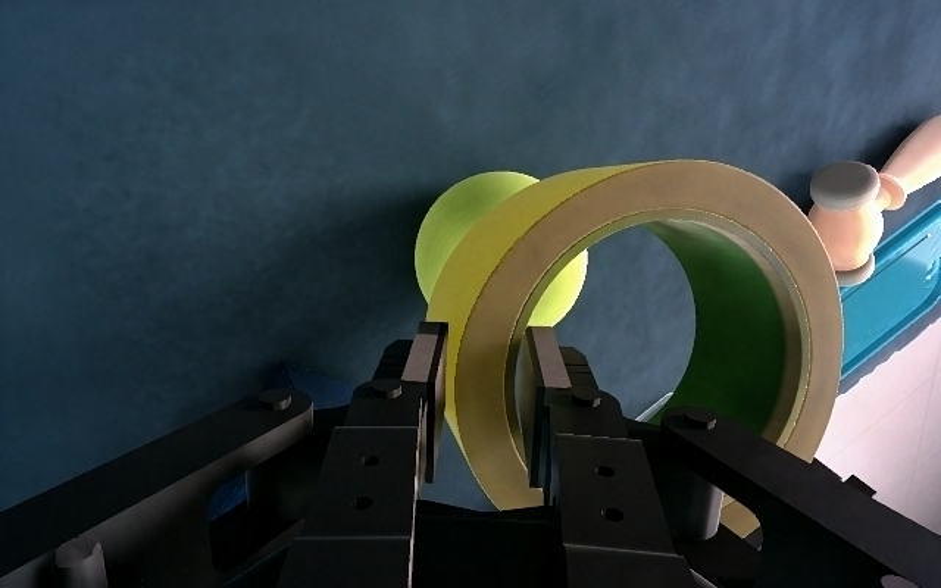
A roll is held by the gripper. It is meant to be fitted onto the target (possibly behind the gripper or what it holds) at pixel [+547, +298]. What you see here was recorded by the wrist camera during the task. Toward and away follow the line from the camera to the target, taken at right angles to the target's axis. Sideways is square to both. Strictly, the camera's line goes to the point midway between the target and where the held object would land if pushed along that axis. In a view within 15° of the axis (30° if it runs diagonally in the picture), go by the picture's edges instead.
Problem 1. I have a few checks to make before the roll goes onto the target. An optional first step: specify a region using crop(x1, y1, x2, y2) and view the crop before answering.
crop(340, 108, 820, 588)
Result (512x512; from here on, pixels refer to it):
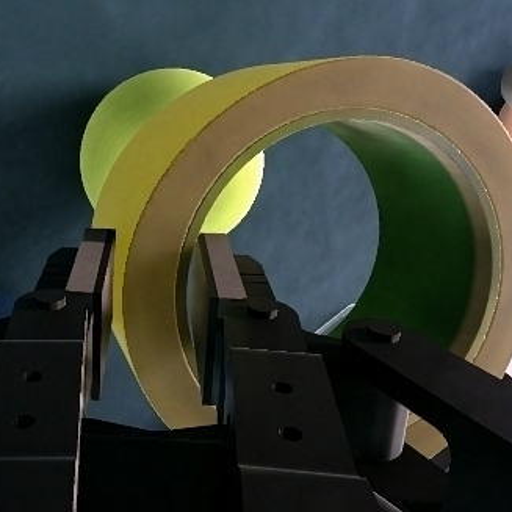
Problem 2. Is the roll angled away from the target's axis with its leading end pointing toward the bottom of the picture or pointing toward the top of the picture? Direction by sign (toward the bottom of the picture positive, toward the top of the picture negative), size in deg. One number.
5.1
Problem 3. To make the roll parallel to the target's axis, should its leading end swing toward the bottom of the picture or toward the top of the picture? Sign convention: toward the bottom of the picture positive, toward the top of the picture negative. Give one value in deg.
-5.1
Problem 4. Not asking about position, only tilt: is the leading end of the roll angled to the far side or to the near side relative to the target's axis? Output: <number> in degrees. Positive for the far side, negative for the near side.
26.3
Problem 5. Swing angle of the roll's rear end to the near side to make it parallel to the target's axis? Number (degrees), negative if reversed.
-26.3
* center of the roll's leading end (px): (264, 239)
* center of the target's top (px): (221, 203)
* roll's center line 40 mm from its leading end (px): (327, 274)
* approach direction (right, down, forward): [-0.47, -0.47, 0.75]
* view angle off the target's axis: 46.7 degrees
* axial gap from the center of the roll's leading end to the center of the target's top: 23 mm
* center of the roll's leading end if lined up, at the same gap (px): (263, 239)
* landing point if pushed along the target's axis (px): (221, 203)
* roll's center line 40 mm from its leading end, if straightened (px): (359, 320)
